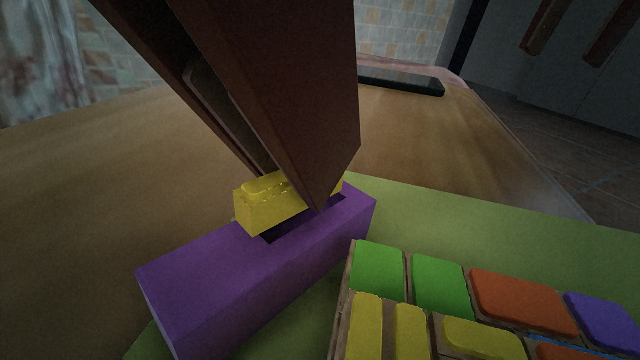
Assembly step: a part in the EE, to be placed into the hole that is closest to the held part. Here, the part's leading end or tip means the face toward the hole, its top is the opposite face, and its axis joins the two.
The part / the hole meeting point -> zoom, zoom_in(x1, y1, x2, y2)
zoom_in(170, 100, 400, 330)
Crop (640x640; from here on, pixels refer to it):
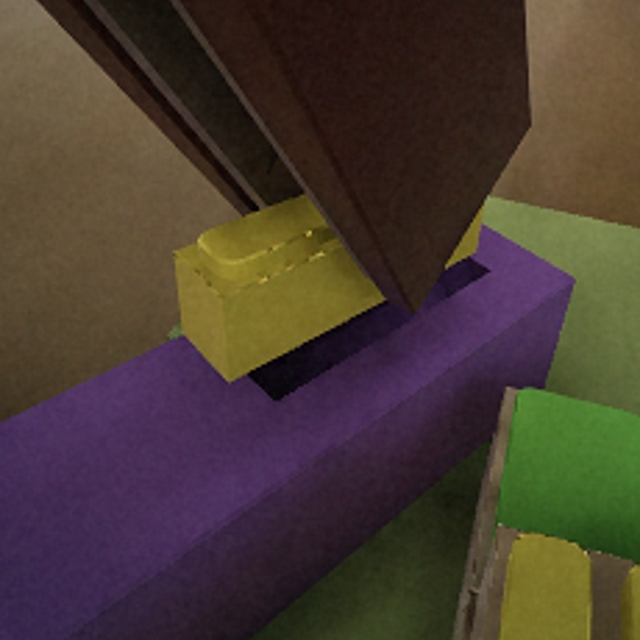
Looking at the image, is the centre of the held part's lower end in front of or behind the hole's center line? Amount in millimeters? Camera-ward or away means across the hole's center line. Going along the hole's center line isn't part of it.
4.5 mm in front
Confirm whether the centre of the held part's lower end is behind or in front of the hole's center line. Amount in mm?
4.5 mm in front
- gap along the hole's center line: 6.0 mm
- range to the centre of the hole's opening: 8.3 cm
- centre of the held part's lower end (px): (344, 288)
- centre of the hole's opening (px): (370, 307)
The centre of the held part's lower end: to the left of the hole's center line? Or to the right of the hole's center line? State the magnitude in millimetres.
2.9 mm left
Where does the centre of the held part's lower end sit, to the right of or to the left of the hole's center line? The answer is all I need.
left
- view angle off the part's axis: 50 degrees
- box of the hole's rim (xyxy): [221, 238, 491, 402]
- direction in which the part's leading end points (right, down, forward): [-0.10, 0.82, 0.56]
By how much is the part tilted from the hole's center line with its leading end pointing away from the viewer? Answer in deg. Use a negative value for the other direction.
1
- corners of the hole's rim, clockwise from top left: (221, 351), (439, 238), (491, 271), (275, 402)
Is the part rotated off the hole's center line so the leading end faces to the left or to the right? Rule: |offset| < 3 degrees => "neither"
neither
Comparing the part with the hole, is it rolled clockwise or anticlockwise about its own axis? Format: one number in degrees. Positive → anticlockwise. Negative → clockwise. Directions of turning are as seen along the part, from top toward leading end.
-3
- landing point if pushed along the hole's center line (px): (341, 332)
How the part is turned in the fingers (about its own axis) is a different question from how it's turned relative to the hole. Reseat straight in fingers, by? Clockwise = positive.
-13°
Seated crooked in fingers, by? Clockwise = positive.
+13°
